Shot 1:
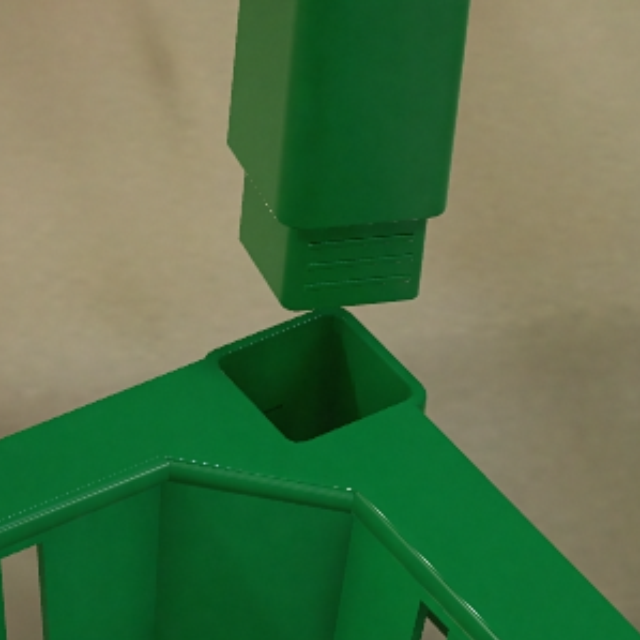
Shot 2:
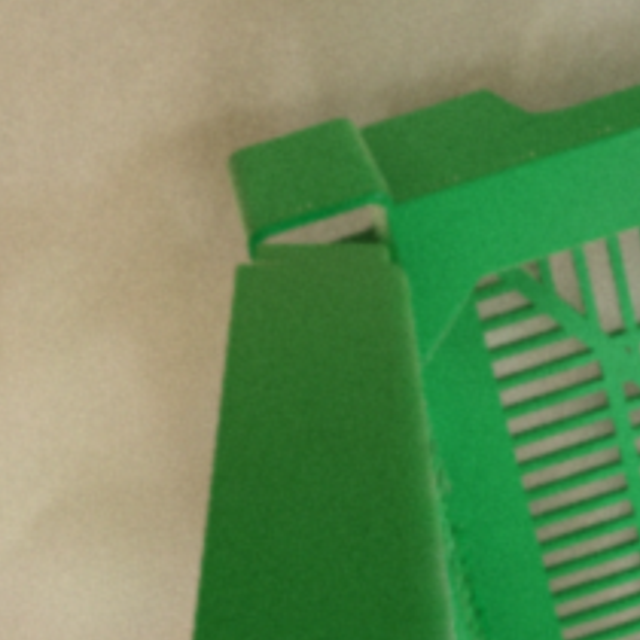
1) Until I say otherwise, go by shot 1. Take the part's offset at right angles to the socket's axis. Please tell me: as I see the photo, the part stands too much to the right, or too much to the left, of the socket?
Too much to the right
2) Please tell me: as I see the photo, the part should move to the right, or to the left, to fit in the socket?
To the left
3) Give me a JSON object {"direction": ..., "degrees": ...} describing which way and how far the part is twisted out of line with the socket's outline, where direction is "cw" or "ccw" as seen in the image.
{"direction": "cw", "degrees": 15}
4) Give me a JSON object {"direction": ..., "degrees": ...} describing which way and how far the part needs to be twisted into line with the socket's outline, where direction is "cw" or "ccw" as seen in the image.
{"direction": "ccw", "degrees": 15}
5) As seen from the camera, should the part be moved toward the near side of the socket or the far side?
near
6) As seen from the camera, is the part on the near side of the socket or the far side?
far
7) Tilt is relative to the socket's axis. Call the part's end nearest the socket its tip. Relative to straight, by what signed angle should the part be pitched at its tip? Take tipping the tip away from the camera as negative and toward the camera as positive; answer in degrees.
-10°
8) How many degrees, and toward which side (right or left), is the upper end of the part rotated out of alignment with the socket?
2° to the right
